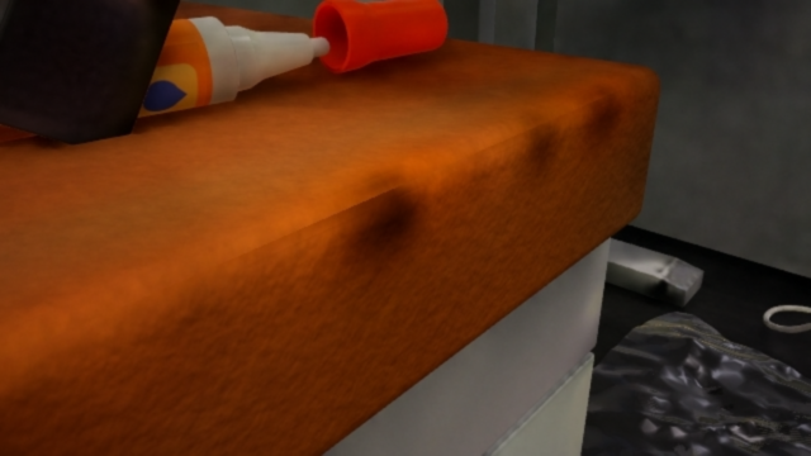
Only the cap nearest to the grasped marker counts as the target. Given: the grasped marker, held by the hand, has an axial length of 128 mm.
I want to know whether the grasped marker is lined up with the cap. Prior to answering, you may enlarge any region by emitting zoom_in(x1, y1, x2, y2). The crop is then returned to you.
zoom_in(180, 0, 390, 210)
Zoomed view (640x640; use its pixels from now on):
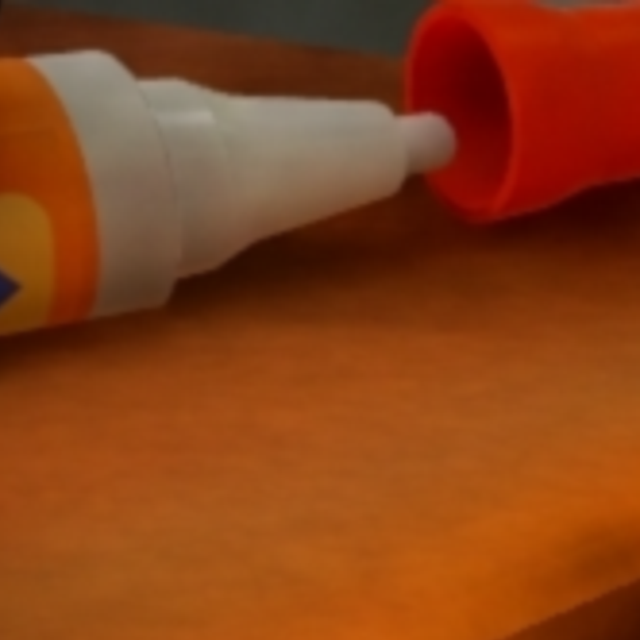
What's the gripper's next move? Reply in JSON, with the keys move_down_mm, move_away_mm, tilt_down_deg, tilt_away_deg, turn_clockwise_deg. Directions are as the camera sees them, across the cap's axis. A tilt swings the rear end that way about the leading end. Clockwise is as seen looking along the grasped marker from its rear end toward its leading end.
{"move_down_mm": -1.5, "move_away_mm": -0.4, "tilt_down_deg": 0, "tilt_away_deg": 1, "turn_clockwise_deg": 0}
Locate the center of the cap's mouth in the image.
(460, 114)
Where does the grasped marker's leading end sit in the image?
(447, 139)
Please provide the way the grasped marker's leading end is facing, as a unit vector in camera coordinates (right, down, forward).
[0.78, -0.27, 0.56]
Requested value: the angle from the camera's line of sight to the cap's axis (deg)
58.7
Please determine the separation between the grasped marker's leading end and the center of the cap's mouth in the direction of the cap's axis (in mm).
1
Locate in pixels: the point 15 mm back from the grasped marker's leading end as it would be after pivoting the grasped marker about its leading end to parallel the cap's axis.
(249, 168)
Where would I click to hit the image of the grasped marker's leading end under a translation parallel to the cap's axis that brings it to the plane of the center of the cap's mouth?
(460, 137)
